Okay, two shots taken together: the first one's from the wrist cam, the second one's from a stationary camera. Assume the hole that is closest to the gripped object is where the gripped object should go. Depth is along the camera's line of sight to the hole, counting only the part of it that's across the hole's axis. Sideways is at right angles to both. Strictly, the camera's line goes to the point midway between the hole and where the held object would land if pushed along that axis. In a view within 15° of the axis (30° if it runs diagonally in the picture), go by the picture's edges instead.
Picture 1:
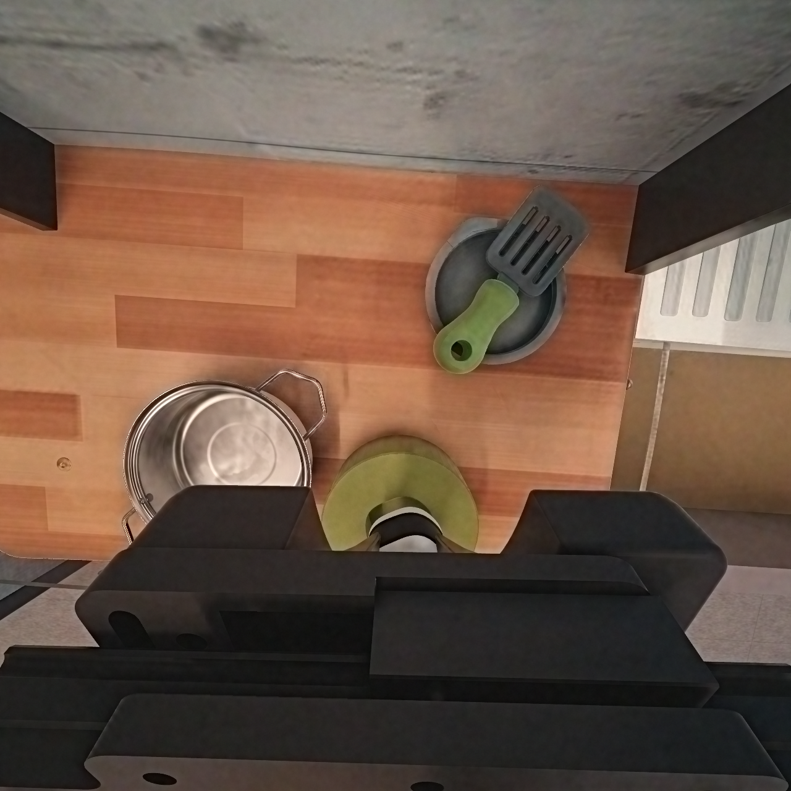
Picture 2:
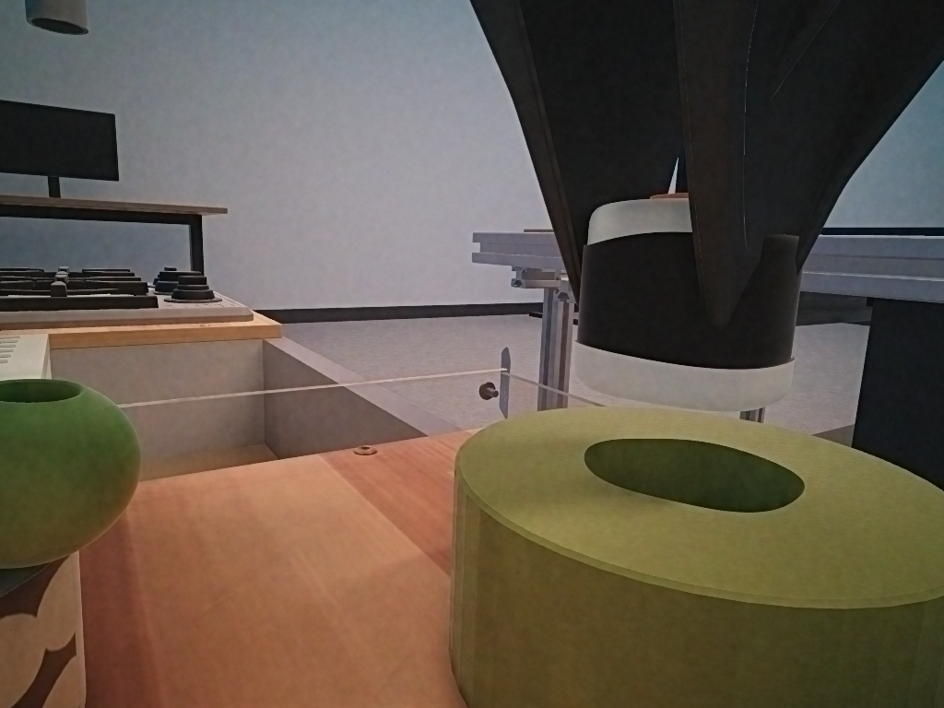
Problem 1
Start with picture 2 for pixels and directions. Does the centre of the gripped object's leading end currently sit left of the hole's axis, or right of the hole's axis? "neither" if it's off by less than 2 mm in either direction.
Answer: Left
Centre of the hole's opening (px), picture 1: [399, 529]
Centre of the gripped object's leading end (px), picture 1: [405, 539]
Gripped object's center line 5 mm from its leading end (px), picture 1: [405, 545]
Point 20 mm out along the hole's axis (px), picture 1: [400, 551]
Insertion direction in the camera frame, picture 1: [0.00, -0.14, 0.99]
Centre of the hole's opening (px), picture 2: [688, 467]
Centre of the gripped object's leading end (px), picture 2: [674, 387]
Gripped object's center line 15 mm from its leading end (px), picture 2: [683, 301]
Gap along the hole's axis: 14 mm
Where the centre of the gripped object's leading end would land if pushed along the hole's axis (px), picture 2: [667, 465]
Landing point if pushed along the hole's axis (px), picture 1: [404, 523]
